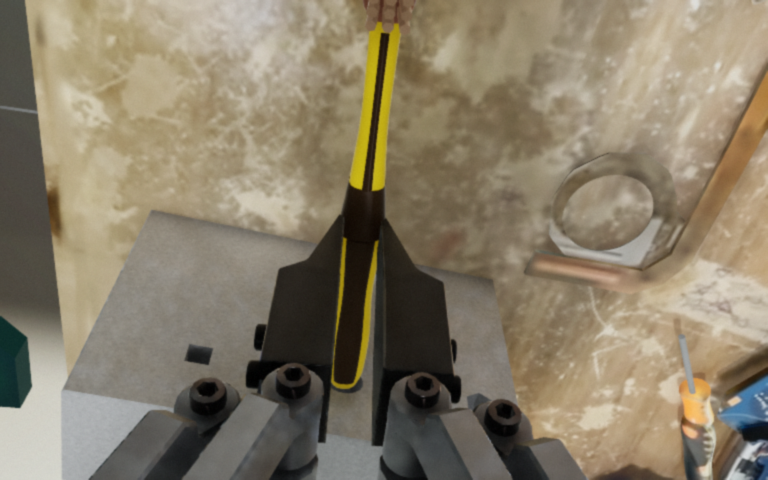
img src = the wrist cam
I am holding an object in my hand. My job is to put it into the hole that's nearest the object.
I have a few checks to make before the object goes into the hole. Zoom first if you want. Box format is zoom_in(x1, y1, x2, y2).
zoom_in(260, 280, 400, 420)
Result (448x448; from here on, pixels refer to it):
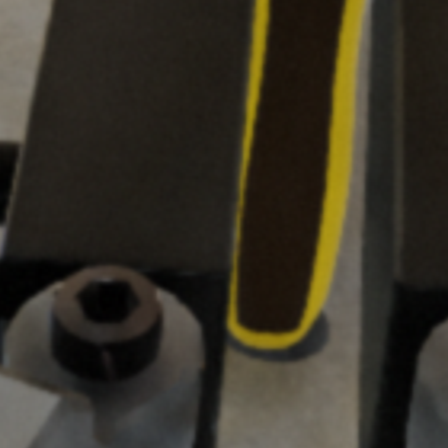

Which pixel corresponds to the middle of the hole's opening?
(268, 321)

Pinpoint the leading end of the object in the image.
(265, 337)

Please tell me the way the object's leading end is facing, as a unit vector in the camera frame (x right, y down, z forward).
[-0.11, 0.73, 0.68]

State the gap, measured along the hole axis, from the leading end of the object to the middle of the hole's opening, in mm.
1.3 mm

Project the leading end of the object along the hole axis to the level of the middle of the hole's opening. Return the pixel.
(262, 346)

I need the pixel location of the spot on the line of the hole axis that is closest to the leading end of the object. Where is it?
(271, 312)

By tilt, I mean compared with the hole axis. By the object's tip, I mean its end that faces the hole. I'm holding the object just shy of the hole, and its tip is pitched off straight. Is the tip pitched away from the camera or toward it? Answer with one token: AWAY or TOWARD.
AWAY

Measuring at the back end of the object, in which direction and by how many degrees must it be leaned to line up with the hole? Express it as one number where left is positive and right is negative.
-6°

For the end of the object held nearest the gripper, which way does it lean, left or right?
left

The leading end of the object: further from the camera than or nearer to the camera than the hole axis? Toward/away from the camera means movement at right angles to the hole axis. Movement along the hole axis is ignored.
Nearer

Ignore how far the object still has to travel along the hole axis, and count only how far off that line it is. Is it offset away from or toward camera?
Toward
